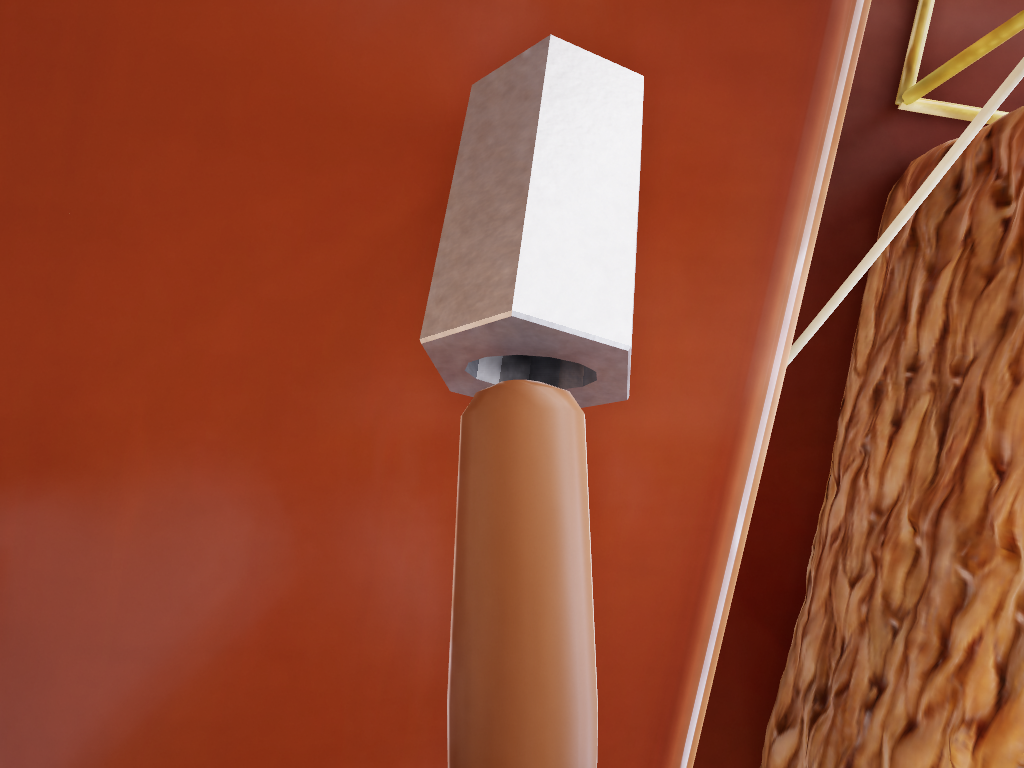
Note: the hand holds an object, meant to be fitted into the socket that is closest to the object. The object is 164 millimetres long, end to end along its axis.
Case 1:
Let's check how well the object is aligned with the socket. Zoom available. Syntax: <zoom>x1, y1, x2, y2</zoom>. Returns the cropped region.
<zoom>180, 158, 790, 768</zoom>
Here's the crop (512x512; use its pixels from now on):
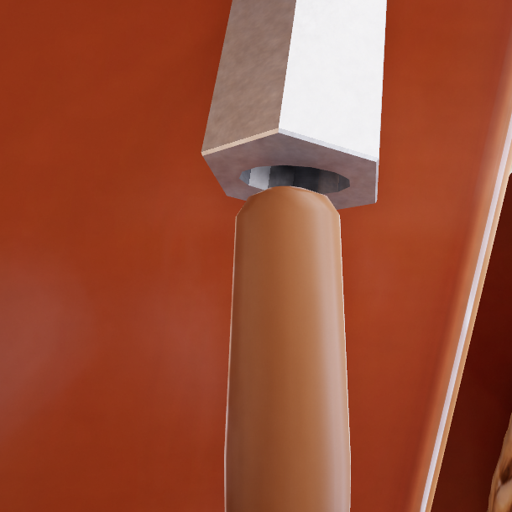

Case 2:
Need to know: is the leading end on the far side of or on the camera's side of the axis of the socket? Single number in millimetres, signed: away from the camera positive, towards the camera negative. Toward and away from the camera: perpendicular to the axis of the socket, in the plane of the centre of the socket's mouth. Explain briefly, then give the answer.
Leading end at [286, 192], socket at [293, 180]
Gap along the axis ≈ 3.8 mm
Pushed straight in, it lands at [289, 171]
Its miss has a component of 8.9 px towards the camera
Scale that way ≈ 2.57 px/mm
Offset = 8.9 / 2.57 = 3.5 mm
Answer: -3.5

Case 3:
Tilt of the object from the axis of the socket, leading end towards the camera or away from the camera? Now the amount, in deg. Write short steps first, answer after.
If it were straight, the object would be seen about 67° from end-on
It's seen about 79° from end-on
Its rear end leans 79 - 67 = 12° away from the camera, so its leading end points towards the camera
Answer: Towards, 12 degrees

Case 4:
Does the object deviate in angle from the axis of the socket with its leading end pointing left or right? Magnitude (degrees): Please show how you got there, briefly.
Leading end at [286, 192]
30 mm back along its center line: [286, 390]
If it were straight, that would be at [261, 392]
The difference has a component of 24.7 px right
At about 7.02 px/mm, that's 24.7 / 7.02 = 3.5 mm
Its rear end leans asin(3.5 / 30) = 7° that way, so its leading end points left
Answer: Left, 7 degrees

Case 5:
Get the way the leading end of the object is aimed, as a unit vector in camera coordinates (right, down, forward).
[0.01, -0.98, 0.20]

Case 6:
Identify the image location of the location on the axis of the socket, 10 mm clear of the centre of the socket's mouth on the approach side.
[286, 236]

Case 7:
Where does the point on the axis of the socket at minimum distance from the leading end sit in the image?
[290, 201]
